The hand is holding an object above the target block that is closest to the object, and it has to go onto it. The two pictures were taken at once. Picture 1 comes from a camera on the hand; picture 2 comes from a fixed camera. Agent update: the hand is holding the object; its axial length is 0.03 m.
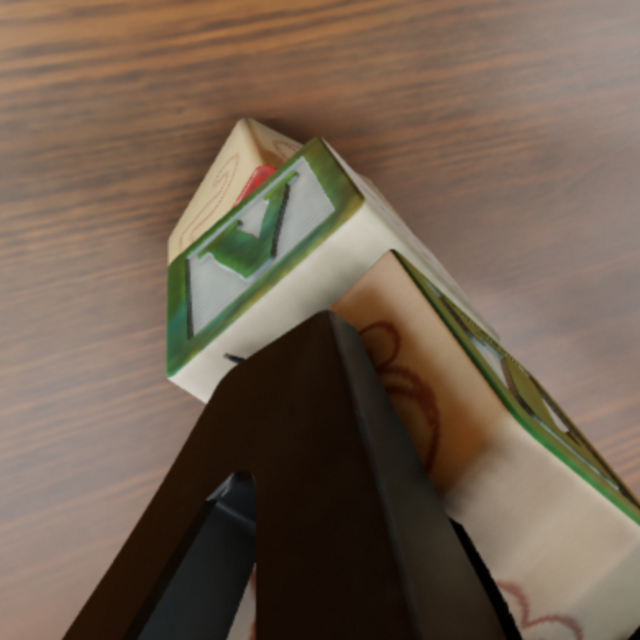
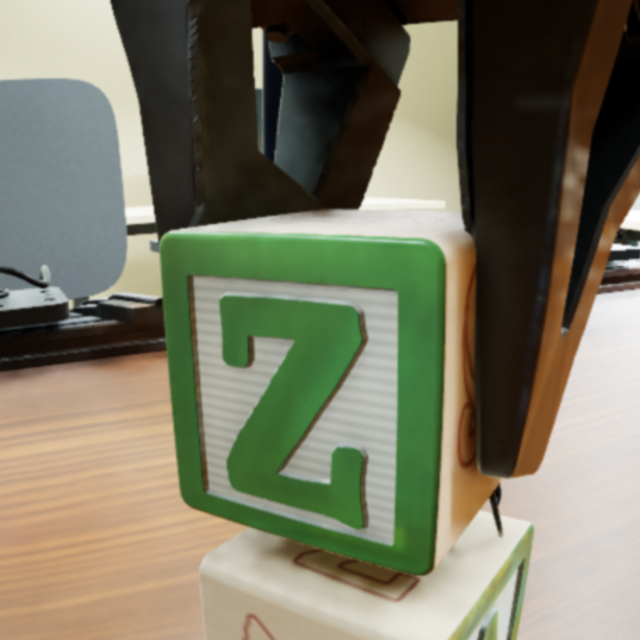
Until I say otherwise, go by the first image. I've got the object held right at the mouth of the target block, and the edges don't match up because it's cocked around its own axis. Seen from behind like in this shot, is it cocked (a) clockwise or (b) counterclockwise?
b
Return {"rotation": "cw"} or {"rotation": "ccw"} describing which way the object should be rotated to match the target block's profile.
{"rotation": "cw"}
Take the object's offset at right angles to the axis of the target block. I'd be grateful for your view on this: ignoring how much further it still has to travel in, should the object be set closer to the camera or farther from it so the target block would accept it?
closer
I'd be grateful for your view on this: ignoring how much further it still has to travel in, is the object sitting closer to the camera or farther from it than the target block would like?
farther
